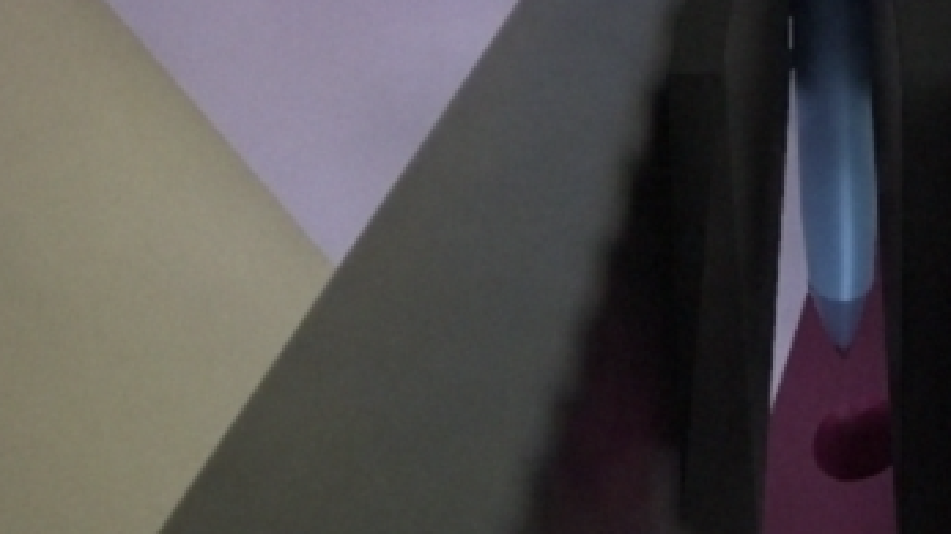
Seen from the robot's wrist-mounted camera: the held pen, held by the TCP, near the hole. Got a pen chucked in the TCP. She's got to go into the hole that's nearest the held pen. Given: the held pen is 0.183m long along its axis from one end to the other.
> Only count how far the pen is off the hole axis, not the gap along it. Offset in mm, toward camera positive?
-6.4 mm

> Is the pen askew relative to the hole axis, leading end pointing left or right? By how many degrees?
Left, 16°

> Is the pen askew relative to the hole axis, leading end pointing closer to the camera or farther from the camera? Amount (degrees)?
Closer, 1°

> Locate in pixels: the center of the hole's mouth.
(859, 438)

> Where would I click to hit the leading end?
(843, 357)

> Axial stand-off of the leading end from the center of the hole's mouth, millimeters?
3.4 mm

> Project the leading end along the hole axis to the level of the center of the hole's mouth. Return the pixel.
(853, 380)
